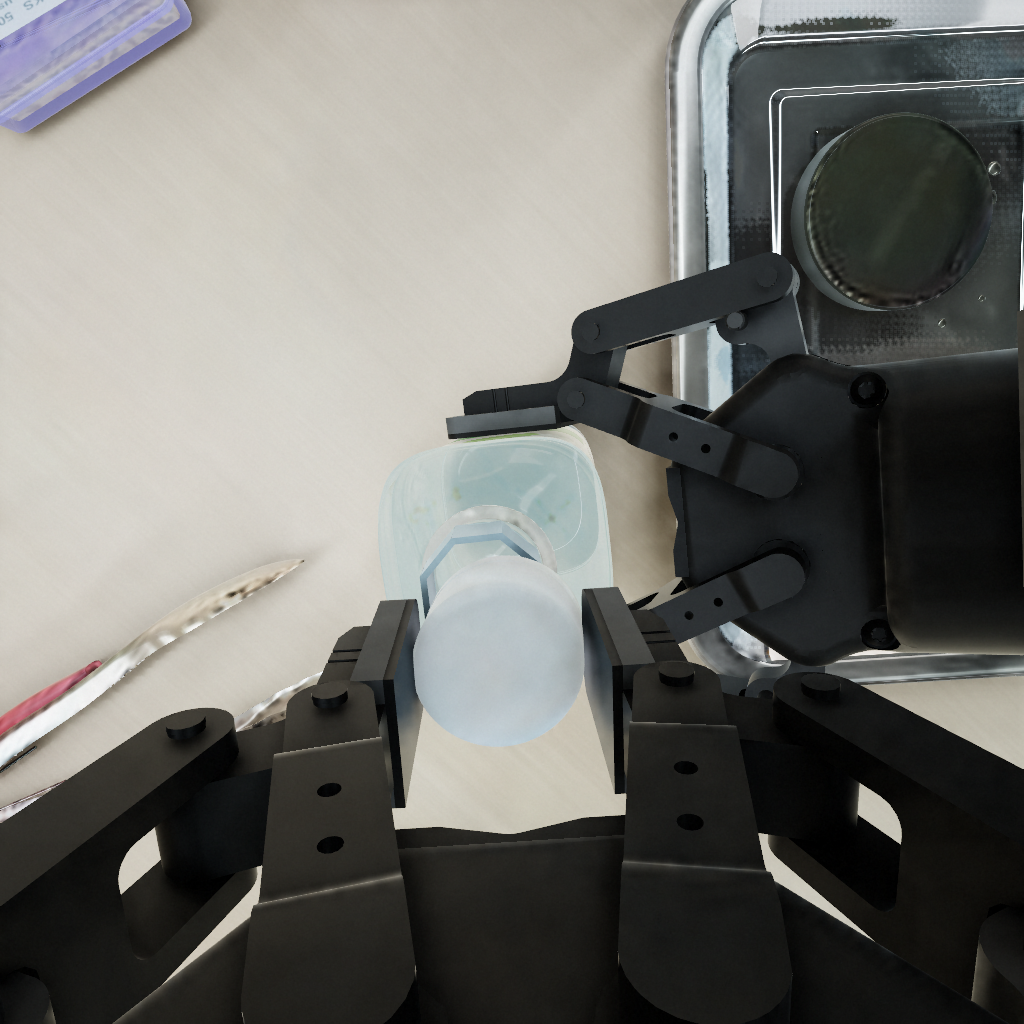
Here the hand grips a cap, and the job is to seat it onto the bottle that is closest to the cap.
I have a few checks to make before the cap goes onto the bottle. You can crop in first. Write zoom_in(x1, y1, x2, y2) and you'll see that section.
zoom_in(390, 480, 660, 750)
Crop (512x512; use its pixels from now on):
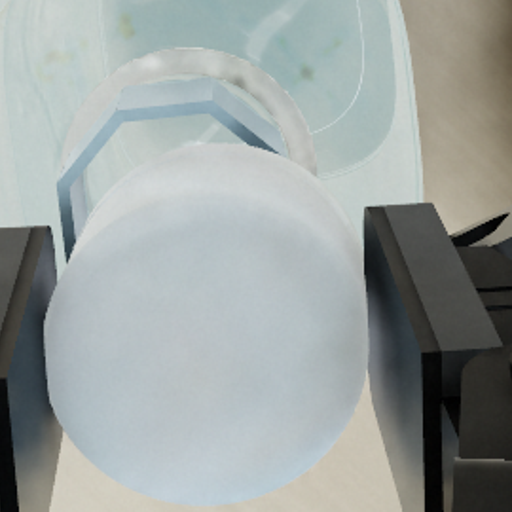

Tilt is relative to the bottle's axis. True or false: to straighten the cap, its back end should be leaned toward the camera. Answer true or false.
true

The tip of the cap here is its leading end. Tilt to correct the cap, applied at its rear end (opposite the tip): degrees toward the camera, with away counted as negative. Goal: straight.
2°

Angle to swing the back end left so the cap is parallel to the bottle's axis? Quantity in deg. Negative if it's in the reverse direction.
1

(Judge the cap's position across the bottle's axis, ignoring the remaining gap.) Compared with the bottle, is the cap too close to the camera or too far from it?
Too far

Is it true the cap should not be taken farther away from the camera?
Yes
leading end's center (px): x=218, y=286
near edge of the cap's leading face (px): x=220, y=141
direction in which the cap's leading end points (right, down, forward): [-0.03, -0.18, 0.98]

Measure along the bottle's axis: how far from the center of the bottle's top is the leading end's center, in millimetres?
Hard to tell when looking along the axis: about 0 to 13 mm. A look from the side would help.
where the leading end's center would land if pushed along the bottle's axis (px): x=217, y=272
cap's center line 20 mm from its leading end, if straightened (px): x=220, y=347
